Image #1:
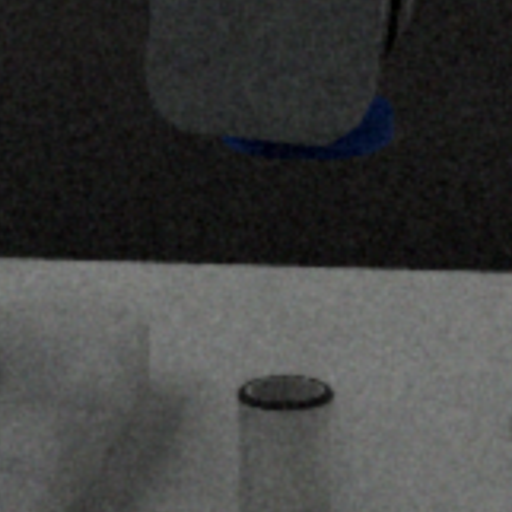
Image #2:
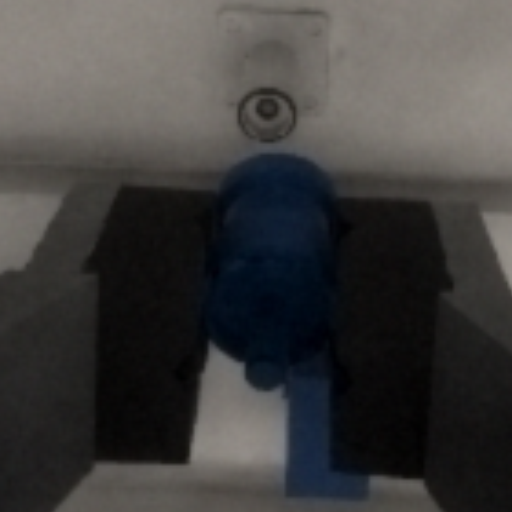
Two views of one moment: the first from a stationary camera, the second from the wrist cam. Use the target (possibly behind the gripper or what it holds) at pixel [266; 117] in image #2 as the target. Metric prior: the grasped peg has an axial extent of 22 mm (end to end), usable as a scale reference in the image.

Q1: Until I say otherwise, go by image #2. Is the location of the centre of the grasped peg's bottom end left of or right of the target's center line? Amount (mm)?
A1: 2.1 mm right

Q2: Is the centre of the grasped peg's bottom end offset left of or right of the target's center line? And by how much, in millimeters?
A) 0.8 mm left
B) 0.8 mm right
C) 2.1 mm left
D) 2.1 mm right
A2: D

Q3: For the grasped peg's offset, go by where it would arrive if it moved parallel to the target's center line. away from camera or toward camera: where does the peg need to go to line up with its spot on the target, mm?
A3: away from camera, 2.2 mm

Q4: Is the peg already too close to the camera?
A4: Yes
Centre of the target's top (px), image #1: (285, 389)
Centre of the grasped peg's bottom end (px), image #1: (306, 142)
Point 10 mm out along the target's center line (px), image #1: (285, 278)
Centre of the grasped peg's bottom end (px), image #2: (277, 208)
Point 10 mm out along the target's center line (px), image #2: (262, 158)
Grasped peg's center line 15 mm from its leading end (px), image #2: (269, 310)
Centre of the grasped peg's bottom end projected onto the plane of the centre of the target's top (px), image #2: (283, 103)
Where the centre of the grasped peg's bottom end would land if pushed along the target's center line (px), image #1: (307, 398)
